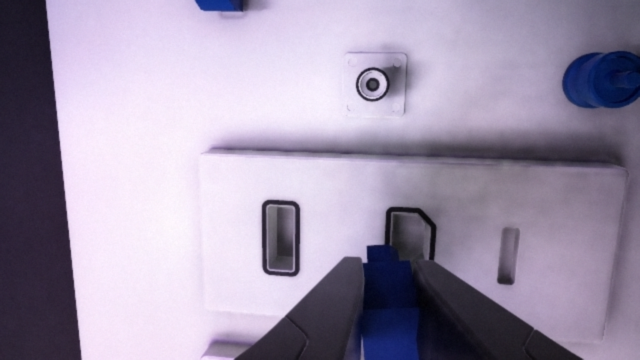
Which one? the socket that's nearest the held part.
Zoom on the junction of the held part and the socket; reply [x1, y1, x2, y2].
[280, 170, 470, 360]
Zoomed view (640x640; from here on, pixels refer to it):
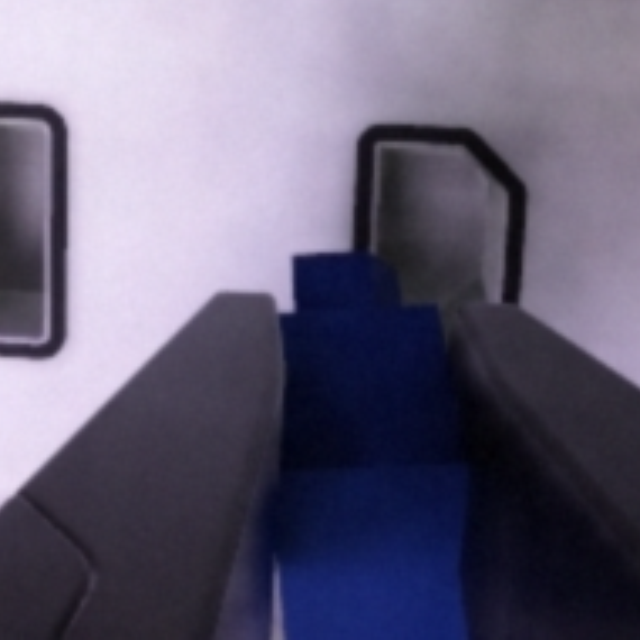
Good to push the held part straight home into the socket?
No. Tilt the held part's rear end 3 degrees left and 15 degrees closer to the camera, pivoting on its leading end. Move the held part 8 mm right and 3 mm closer to the camera. Then guide it straight in.
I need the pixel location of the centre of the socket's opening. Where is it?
[436, 257]
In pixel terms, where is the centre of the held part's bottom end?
[349, 338]
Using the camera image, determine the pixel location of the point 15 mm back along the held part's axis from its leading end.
[362, 471]
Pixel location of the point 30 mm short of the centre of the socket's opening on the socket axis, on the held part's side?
[461, 414]
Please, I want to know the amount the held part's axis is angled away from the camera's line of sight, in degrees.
38
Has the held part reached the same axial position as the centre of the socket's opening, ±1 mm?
no
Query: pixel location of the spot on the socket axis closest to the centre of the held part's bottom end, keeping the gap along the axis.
[443, 298]
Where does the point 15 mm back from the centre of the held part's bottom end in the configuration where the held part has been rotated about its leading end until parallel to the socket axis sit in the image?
[348, 423]
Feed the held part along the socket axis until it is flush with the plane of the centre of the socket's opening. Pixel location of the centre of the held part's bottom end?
[349, 295]
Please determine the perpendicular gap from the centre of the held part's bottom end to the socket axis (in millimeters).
8
